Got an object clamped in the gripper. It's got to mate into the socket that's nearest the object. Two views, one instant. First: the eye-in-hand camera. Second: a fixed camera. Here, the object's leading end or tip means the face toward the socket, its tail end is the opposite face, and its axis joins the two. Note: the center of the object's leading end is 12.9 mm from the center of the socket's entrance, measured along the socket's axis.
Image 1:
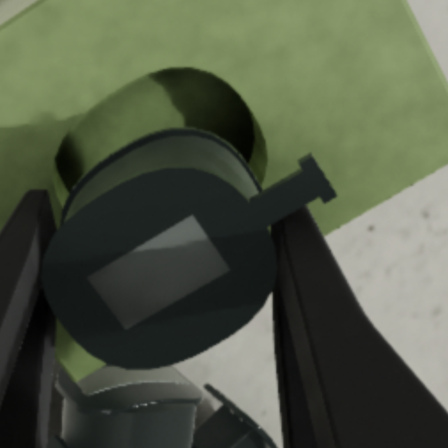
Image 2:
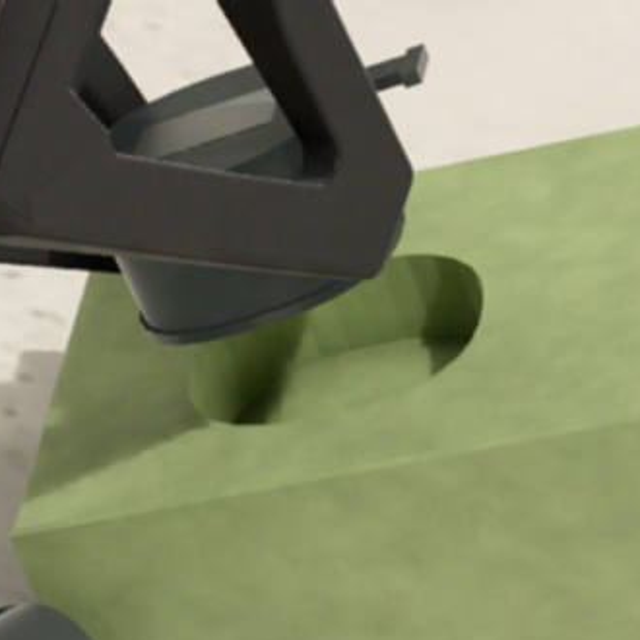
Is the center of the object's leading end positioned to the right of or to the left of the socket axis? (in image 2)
left
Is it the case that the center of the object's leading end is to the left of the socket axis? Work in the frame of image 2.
yes
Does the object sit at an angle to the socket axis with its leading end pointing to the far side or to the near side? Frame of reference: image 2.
near side
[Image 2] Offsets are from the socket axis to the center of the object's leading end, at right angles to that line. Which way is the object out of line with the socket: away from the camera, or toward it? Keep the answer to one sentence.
It is out of line toward the camera.
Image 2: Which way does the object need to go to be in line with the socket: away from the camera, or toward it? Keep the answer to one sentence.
It needs to go away from the camera.
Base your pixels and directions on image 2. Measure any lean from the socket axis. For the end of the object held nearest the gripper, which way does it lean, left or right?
left
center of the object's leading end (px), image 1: (163, 220)
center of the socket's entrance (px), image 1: (160, 168)
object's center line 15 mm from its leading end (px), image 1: (159, 258)
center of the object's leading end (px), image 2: (274, 271)
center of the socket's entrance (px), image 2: (335, 338)
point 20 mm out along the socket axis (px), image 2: (282, 202)
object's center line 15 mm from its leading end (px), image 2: (224, 164)
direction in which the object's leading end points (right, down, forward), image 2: [0.39, 0.82, 0.43]
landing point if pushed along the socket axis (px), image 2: (309, 358)
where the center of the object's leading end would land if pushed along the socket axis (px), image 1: (156, 192)
